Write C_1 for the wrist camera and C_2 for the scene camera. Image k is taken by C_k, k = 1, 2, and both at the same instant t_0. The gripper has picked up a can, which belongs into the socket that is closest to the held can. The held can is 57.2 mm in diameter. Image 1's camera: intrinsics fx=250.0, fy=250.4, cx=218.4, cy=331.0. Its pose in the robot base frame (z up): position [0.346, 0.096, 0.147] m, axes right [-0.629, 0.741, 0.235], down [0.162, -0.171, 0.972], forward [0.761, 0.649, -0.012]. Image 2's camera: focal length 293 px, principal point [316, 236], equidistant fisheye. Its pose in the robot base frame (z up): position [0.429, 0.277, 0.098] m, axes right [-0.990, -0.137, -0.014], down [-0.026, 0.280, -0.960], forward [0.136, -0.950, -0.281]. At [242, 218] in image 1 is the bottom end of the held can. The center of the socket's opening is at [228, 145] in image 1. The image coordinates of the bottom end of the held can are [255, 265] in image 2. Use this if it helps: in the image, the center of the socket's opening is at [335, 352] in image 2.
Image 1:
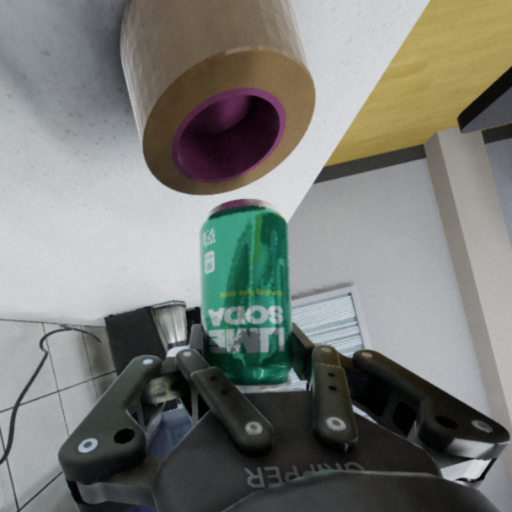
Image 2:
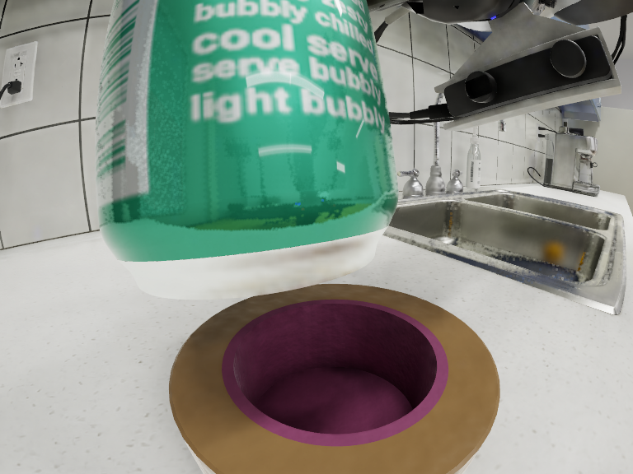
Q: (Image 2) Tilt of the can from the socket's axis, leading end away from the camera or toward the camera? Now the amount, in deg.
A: Toward, 11°
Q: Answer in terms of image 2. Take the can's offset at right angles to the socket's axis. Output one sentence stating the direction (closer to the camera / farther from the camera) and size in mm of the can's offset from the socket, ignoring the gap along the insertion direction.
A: The can is 12.4 mm closer to the camera.
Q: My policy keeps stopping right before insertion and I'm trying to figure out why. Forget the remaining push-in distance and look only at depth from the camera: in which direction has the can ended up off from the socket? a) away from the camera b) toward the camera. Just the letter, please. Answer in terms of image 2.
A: b
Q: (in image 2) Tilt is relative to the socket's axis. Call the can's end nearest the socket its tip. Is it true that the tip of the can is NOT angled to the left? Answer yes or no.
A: yes
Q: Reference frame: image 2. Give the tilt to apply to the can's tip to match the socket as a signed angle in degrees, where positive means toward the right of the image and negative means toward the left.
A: -4°
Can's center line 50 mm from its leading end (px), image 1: [244, 294]
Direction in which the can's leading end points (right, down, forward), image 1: [-0.03, -1.00, 0.04]
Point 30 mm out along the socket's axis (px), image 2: [337, 254]
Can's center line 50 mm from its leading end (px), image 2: [238, 38]
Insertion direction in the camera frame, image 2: [0.01, 0.96, 0.28]
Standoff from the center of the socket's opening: 32.8 mm
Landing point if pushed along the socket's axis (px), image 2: [269, 384]
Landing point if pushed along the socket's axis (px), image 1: [230, 170]
